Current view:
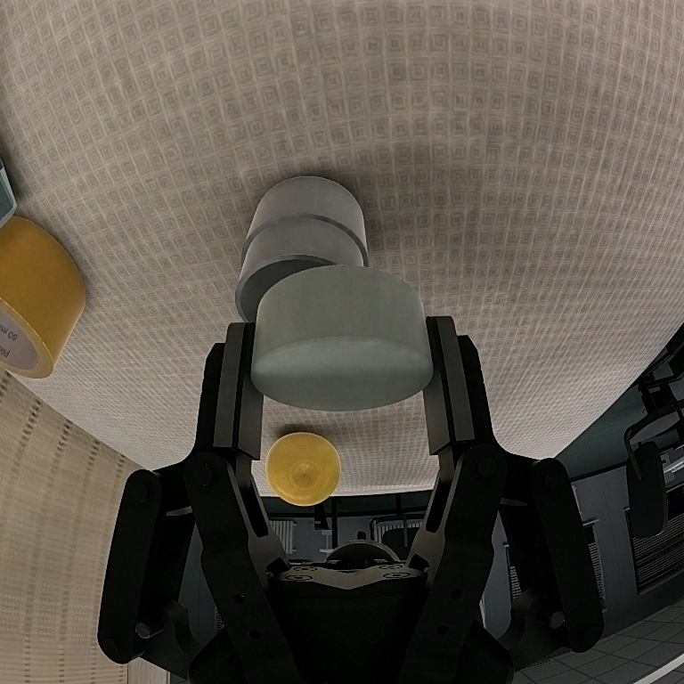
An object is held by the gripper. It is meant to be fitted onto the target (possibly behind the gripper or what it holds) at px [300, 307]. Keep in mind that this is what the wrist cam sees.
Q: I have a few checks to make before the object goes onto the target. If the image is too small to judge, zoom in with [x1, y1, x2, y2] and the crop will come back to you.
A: [180, 50, 530, 400]
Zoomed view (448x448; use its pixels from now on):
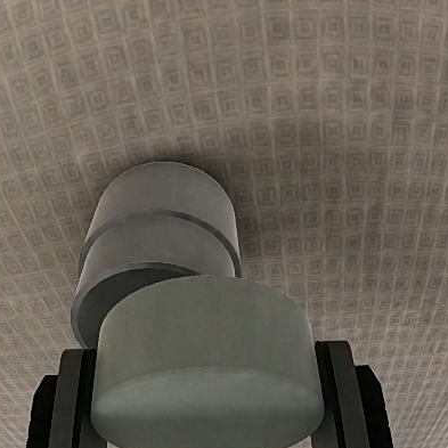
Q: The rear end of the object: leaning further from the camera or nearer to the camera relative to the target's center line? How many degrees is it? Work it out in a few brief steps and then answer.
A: If it were straight, the object would be seen about 48° from end-on
It's seen about 57° from end-on
Its rear end leans 57 - 48 = 9° further from the camera, so its leading end points nearer to the camera
Final answer: 9 degrees further
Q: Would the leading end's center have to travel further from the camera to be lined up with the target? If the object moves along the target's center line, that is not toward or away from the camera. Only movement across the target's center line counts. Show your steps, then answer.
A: Leading end at [205, 345], target at [154, 329]
Gap along the axis ≈ 8.6 mm
Pushed straight on, it lands at [205, 320]
Its miss has a component of 11.5 px nearer to the camera
Scale that way ≈ 2.67 px/mm
Offset = 11.5 / 2.67 = 4.3 mm
Final answer: yes
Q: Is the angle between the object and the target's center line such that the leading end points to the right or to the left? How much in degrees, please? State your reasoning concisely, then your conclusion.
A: Leading end at [205, 345]
20 mm back along its center line: [207, 421]
If it were straight, that would be at [206, 414]
The difference has a component of 2.1 px to the right
At about 4.55 px/mm, that's 2.1 / 4.55 = 0.5 mm
Its rear end leans asin(0.5 / 20) = 1° that way, so its leading end points to the left
Final answer: 1 degree left
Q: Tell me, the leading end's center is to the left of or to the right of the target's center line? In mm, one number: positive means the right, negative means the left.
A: 13.3
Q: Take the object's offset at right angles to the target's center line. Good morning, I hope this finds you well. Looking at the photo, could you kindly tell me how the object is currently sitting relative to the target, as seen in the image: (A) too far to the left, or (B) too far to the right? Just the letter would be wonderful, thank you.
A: B
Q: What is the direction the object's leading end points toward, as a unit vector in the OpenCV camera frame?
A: [-0.02, -0.88, 0.48]
